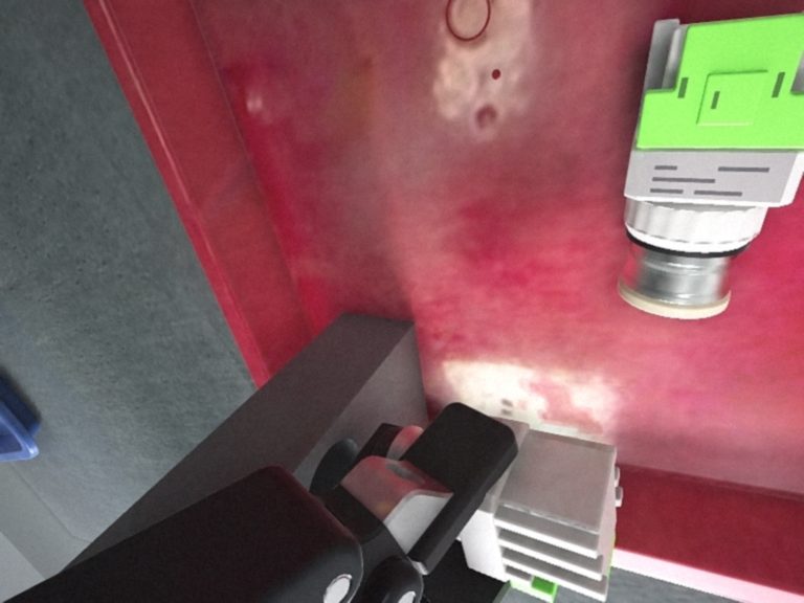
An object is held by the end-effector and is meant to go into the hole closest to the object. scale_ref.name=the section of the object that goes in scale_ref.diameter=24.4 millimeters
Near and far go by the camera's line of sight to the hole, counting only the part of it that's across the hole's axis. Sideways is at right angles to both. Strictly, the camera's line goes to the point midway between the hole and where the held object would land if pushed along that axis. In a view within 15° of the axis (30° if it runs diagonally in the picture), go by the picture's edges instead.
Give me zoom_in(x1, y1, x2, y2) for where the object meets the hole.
zoom_in(250, 183, 670, 603)
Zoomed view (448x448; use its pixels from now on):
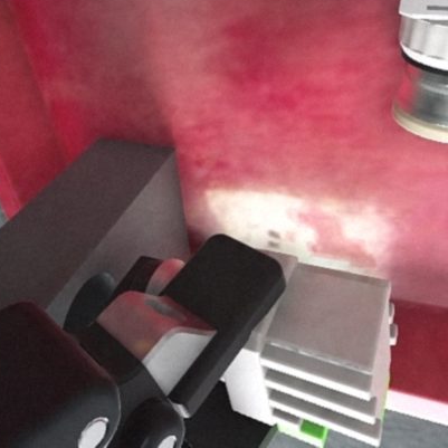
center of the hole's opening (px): [91, 320]
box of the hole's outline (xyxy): [60, 272, 117, 371]
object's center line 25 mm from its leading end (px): [199, 311]
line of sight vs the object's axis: 56°
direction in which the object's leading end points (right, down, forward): [-0.84, -0.04, 0.54]
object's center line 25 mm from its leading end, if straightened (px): [202, 314]
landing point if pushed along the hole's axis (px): [106, 284]
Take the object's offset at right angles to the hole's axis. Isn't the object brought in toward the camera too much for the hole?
No
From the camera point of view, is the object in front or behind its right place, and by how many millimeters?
Behind, 1.7 mm
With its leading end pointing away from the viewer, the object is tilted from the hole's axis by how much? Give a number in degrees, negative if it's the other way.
7
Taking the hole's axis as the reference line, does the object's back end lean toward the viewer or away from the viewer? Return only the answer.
toward
